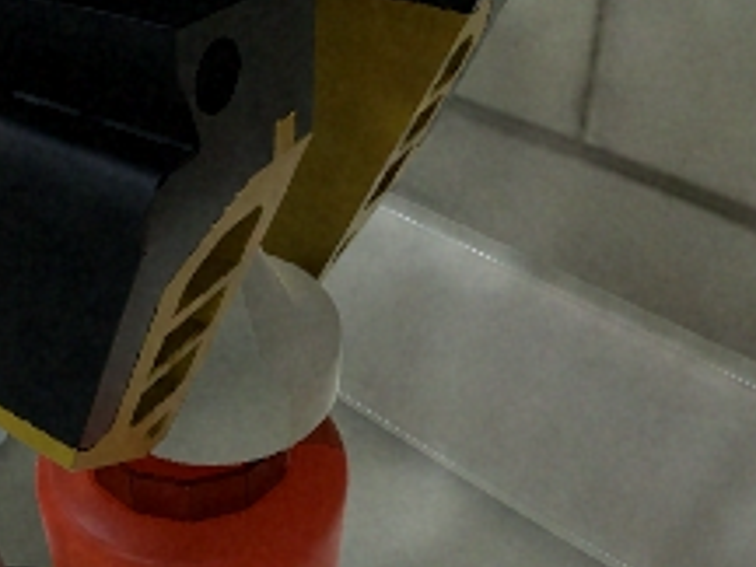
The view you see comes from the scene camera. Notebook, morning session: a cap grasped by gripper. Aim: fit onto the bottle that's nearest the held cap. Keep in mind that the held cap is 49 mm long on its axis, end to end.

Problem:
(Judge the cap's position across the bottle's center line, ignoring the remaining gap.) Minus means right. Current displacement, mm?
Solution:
-4.4 mm
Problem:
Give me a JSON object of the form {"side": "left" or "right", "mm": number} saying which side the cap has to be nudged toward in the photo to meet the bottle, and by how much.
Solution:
{"side": "left", "mm": 4.4}
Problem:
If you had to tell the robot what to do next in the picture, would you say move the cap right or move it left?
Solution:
I'd say move it left.
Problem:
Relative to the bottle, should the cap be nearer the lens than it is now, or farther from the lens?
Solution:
Nearer
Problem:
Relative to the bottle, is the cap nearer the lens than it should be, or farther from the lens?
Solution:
Farther
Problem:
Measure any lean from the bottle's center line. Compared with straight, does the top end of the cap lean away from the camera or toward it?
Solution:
toward
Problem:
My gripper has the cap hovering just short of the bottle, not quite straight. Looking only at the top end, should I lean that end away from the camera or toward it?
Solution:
Away from the camera.
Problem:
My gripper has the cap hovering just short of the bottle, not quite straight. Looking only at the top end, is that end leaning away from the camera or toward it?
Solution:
Toward the camera.
